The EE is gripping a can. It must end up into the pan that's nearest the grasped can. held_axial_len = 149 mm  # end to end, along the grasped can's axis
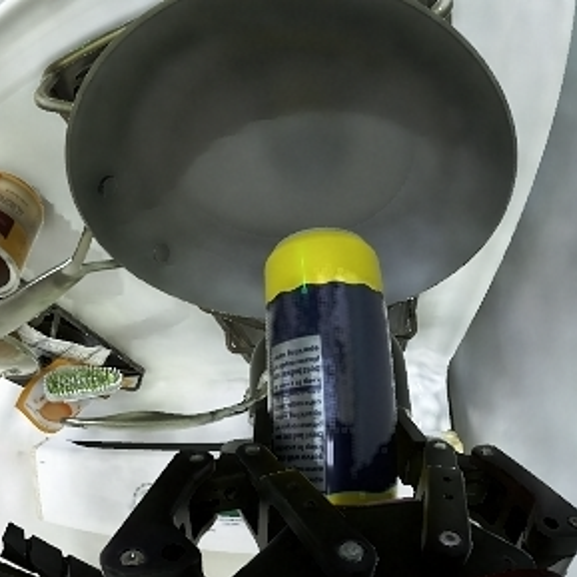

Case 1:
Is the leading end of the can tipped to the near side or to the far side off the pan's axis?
Near side
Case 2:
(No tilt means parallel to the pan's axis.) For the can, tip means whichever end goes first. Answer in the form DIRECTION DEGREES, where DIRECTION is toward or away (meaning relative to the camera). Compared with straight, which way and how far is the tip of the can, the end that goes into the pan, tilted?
toward 10
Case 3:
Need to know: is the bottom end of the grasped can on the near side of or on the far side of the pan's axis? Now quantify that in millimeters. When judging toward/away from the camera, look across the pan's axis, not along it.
Far side, 28.3 mm
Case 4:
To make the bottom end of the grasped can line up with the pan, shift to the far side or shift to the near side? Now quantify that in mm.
Near side, 28.3 mm
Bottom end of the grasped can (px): (320, 253)
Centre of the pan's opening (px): (297, 208)
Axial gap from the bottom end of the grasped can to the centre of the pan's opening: 3.7 mm
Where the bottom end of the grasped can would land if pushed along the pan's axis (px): (319, 247)
